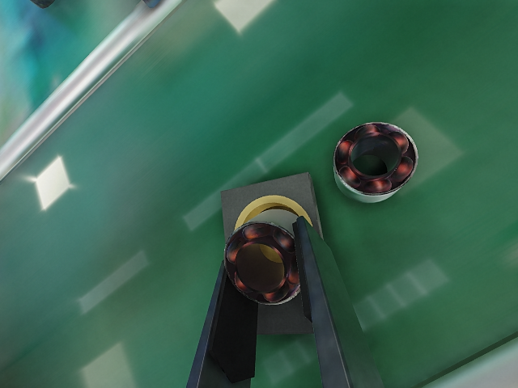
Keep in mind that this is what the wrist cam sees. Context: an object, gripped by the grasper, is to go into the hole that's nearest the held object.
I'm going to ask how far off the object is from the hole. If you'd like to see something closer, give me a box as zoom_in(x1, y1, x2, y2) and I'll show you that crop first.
zoom_in(180, 170, 350, 340)
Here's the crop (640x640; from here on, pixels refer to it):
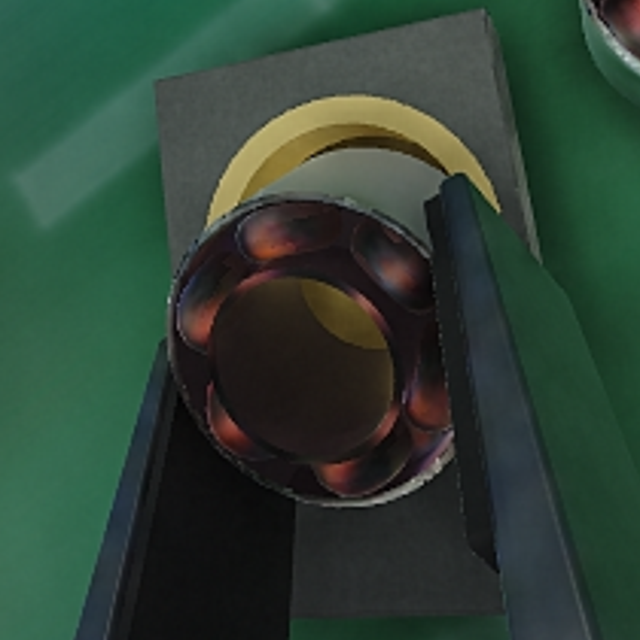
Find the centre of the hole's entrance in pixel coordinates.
(346, 248)
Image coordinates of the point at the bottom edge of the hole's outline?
(347, 382)
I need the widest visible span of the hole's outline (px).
259 px
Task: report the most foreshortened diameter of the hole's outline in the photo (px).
245 px
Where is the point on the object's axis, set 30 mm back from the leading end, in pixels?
(318, 346)
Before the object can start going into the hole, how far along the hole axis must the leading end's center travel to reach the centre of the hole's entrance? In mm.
7.1 mm
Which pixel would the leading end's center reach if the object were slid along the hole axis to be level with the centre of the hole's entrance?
(380, 275)
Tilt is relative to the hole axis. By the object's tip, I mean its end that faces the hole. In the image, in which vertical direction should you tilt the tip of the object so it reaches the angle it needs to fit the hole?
Down
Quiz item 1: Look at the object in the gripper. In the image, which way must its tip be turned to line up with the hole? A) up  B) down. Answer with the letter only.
B
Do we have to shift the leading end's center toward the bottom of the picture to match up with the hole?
No
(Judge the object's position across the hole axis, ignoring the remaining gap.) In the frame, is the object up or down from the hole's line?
It's down from the line in the frame.
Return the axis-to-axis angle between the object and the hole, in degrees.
18°
